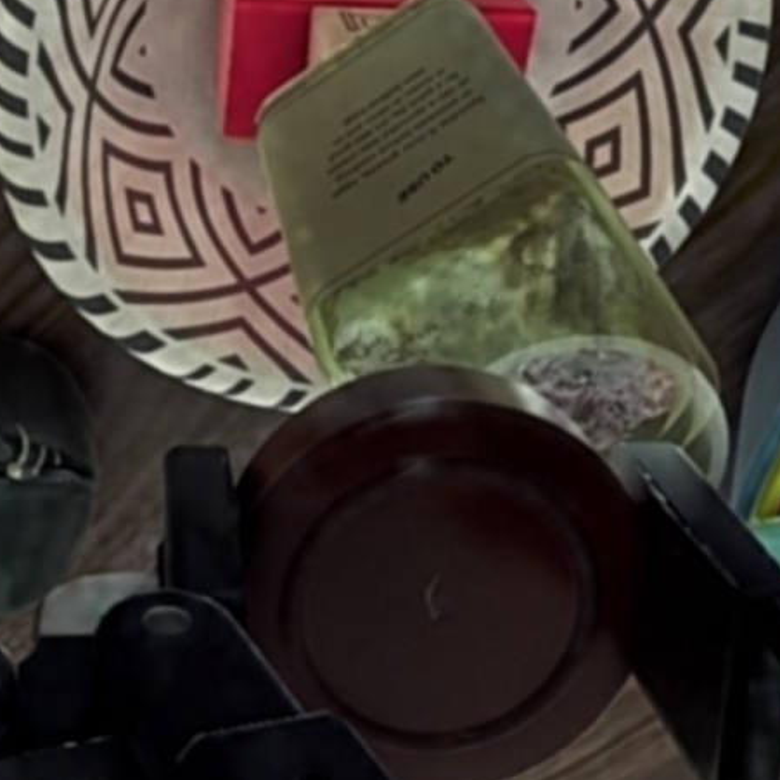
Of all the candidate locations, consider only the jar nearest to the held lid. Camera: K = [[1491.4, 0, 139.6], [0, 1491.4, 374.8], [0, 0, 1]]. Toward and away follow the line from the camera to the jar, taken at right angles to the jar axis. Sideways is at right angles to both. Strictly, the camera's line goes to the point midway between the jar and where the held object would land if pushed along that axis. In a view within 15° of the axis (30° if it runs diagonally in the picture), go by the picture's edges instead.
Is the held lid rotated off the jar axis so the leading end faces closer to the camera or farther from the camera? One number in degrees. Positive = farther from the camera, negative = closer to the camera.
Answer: 13
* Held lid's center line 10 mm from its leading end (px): (435,600)
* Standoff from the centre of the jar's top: 15.8 mm
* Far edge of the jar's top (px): (606,584)
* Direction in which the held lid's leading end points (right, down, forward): [-0.01, -0.32, 0.95]
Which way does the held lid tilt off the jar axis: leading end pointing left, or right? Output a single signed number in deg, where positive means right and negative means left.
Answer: -4
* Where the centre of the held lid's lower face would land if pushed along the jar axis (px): (391,474)
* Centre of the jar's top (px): (567,472)
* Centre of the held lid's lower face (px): (417,558)
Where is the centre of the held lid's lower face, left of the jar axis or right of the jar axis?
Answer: Left
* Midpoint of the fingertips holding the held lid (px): (406,522)
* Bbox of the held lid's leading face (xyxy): [217, 365, 618, 735]
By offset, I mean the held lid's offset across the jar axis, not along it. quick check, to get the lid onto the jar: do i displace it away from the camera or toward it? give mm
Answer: away from the camera, 8.8 mm
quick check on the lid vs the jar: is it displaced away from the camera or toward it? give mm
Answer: toward the camera, 8.8 mm
